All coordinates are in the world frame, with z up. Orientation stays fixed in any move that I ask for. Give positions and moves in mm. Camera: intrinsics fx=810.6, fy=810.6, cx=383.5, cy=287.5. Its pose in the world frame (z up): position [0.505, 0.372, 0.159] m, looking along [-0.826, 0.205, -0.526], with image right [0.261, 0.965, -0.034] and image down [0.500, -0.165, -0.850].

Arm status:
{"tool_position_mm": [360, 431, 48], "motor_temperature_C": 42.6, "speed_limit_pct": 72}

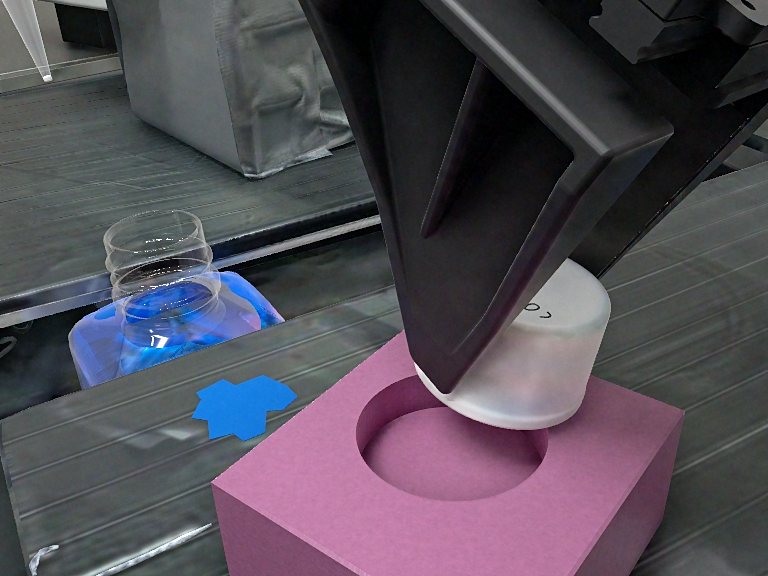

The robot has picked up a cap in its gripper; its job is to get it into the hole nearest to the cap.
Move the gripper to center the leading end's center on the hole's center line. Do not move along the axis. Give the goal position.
[371, 416, 48]
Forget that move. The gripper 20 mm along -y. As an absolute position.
[360, 411, 48]
